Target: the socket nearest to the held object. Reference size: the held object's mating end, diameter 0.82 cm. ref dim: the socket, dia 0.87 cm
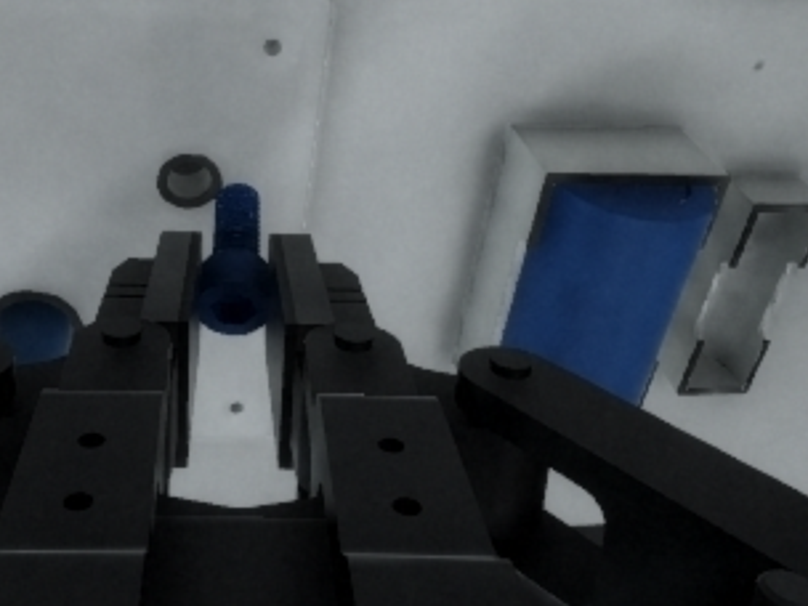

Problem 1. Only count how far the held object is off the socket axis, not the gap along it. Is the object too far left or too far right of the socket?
right
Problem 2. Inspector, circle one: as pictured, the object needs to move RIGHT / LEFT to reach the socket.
Left
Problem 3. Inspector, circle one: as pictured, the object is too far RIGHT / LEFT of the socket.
Right
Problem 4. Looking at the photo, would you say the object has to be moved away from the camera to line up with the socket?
Yes
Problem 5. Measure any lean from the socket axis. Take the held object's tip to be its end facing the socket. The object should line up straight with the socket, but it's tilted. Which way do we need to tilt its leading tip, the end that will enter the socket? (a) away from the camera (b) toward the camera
a
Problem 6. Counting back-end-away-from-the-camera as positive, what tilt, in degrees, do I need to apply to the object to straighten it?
-6 degrees
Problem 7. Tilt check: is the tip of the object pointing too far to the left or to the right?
right
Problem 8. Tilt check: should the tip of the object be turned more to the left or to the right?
left
